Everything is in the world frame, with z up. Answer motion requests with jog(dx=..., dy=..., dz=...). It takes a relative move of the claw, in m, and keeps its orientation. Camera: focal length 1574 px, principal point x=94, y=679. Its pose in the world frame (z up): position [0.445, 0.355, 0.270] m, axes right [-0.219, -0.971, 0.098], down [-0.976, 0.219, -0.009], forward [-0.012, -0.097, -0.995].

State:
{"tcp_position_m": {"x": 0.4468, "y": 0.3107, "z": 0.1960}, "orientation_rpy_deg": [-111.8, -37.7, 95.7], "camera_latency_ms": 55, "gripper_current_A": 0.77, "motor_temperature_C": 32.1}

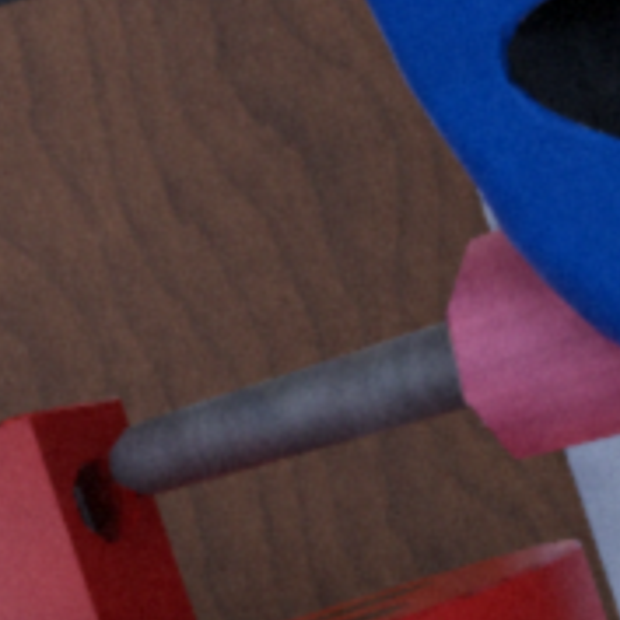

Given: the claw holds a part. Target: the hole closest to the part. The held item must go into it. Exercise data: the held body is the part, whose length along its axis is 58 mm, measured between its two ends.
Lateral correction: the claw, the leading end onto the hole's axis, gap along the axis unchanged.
jog(dx=-0.0021, dy=0.0012, dz=0.0010)
